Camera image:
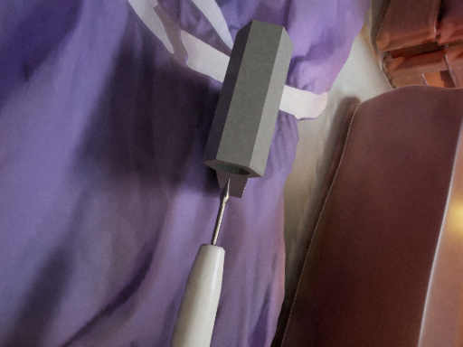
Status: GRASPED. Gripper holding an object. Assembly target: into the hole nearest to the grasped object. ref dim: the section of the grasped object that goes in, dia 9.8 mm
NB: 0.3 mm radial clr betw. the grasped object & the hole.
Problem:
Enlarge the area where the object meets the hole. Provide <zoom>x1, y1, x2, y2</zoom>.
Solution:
<zoom>150, 160, 320, 330</zoom>
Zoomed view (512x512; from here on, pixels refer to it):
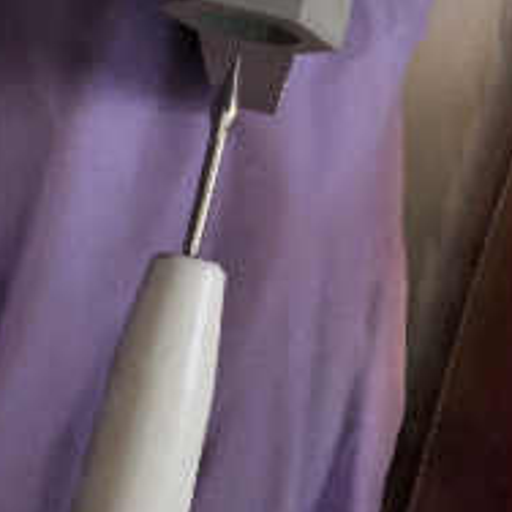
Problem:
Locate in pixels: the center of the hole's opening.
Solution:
(246, 28)
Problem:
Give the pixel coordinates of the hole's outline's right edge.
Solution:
(299, 42)
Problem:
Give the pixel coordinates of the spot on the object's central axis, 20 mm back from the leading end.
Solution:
(188, 264)
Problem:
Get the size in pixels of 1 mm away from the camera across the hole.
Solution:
2.2
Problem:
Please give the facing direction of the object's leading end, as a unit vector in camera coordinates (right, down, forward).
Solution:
[0.22, -0.95, 0.22]
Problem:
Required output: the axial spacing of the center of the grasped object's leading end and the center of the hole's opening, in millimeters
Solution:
3.0
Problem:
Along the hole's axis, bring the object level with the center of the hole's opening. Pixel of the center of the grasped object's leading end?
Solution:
(245, 24)
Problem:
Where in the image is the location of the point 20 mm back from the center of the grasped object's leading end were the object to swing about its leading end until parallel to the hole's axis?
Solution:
(184, 263)
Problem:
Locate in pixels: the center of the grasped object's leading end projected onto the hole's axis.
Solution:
(239, 58)
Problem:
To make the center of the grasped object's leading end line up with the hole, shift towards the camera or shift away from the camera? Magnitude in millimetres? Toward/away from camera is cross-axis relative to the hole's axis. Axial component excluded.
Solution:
1.7 mm away
